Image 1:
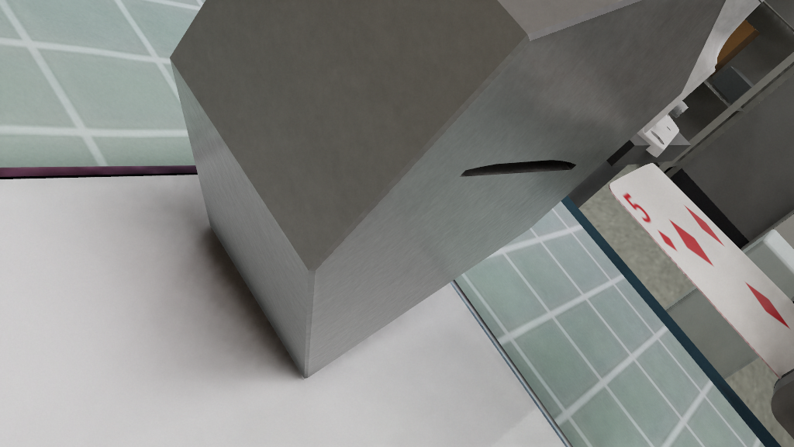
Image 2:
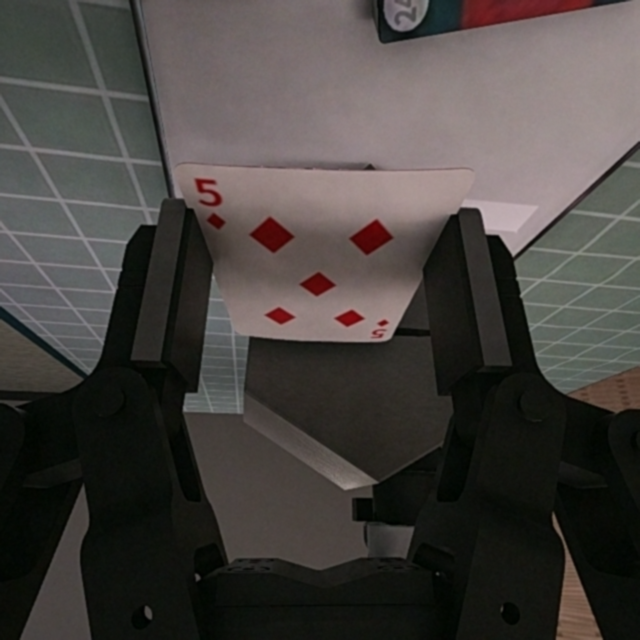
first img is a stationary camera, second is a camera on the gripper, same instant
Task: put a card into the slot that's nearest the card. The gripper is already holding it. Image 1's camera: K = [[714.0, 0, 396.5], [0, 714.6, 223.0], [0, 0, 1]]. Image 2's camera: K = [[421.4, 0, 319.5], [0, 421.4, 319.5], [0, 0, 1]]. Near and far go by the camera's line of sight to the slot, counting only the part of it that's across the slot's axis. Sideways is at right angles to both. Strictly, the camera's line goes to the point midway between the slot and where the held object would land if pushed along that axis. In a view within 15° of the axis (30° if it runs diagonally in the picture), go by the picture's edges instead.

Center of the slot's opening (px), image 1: [529, 166]
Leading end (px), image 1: [634, 170]
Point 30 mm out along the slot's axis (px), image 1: [616, 273]
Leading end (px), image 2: [313, 339]
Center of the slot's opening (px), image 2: [375, 330]
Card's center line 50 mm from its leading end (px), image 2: [319, 269]
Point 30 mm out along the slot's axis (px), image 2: [400, 296]
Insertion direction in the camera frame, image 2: [-0.16, 0.41, 0.90]
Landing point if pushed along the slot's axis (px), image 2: [308, 349]
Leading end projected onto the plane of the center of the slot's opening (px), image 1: [604, 136]
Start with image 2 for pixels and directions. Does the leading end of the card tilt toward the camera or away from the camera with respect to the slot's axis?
Away
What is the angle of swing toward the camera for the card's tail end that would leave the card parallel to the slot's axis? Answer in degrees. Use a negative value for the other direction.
-4
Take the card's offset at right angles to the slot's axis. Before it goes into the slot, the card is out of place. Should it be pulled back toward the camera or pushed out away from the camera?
Pushed out
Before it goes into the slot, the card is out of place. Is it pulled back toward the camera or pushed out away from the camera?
Pulled back
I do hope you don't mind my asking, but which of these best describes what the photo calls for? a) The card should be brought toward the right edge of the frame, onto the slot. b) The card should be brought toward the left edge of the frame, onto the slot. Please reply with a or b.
a
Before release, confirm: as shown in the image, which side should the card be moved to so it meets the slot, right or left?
Right
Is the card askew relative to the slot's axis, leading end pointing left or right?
Right
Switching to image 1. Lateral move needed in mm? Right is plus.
-17.4 mm
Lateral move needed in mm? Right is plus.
-17.4 mm
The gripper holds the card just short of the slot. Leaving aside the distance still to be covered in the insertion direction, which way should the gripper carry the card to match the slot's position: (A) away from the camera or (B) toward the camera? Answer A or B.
B
